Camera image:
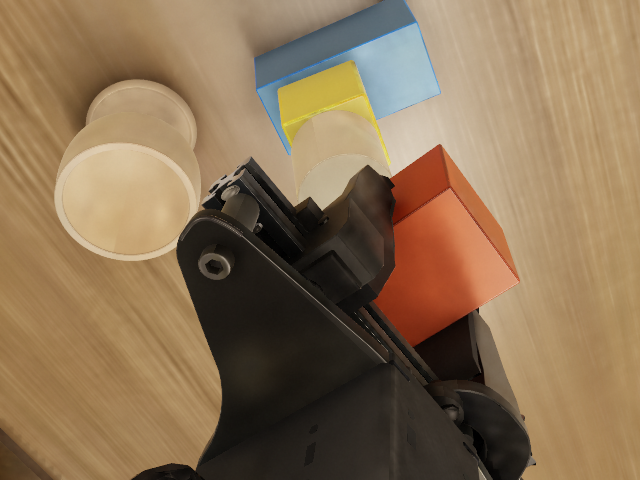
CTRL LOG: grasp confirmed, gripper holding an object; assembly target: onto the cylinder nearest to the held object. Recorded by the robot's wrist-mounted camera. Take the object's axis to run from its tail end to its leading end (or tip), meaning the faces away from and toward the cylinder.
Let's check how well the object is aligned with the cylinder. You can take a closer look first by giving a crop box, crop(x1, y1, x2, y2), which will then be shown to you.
crop(210, 100, 560, 450)
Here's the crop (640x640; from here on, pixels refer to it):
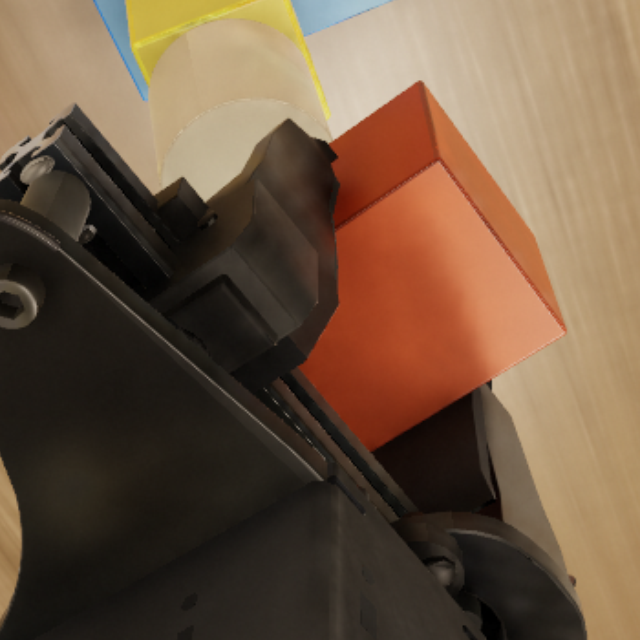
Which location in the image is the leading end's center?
(307, 274)
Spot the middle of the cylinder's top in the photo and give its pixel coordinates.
(250, 178)
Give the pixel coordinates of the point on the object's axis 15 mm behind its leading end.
(307, 321)
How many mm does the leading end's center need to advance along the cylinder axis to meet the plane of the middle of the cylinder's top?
29.7 mm
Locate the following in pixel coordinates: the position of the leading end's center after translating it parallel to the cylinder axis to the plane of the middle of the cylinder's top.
(278, 169)
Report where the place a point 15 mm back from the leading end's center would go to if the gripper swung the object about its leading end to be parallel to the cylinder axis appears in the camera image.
(323, 336)
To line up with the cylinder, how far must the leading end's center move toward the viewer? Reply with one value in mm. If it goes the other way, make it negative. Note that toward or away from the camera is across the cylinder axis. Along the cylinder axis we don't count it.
-0.3
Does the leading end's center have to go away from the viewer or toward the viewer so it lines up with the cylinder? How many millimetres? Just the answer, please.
0.3 mm away
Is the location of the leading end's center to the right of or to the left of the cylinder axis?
Right
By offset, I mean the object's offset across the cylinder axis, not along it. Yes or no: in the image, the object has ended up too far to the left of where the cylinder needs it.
No
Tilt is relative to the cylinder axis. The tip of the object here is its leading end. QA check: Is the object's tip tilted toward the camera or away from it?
The tip is tilted 12° away from the camera.
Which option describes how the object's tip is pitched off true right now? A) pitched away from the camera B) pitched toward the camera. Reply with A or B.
A
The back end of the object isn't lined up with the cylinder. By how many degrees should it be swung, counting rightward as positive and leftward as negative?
+6°
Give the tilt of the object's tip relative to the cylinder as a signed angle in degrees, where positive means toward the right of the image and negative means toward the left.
+6°
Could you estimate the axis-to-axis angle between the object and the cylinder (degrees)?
13
